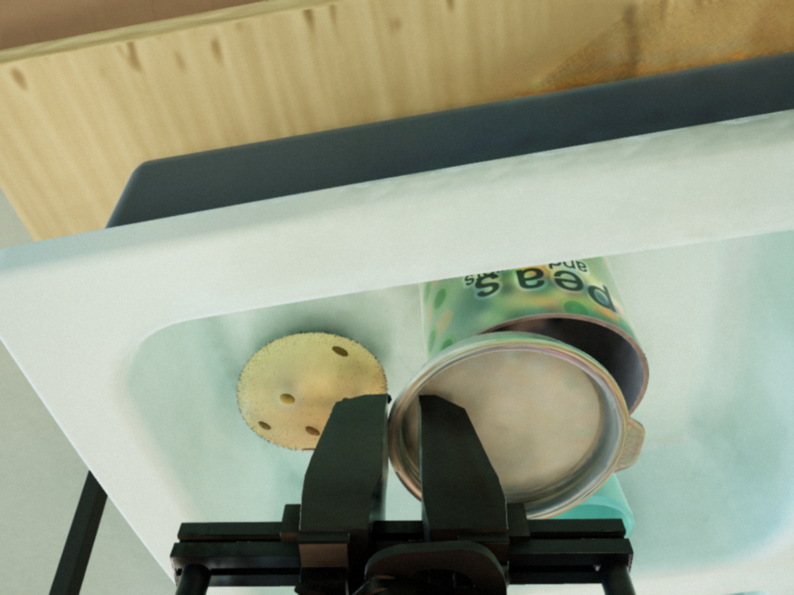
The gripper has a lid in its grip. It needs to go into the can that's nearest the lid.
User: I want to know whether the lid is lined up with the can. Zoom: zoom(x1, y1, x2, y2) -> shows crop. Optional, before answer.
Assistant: zoom(210, 125, 680, 595)
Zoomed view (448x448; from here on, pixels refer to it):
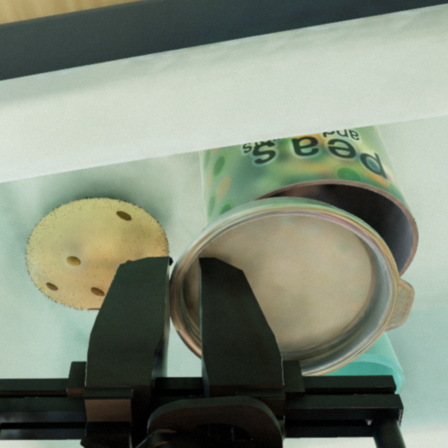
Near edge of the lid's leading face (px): (260, 198)
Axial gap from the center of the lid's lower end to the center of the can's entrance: 8.7 mm
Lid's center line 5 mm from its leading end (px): (281, 291)
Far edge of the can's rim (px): (323, 313)
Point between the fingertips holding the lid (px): (184, 292)
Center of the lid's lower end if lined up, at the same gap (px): (318, 278)
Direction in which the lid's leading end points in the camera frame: [0.00, -0.50, 0.87]
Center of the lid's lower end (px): (279, 280)
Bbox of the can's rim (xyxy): [215, 185, 413, 315]
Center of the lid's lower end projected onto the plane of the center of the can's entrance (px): (275, 257)
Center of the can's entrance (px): (313, 256)
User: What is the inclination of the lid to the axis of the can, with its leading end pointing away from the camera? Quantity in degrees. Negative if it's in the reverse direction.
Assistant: 12
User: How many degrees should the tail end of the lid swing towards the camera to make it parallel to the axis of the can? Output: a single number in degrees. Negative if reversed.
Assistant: -12
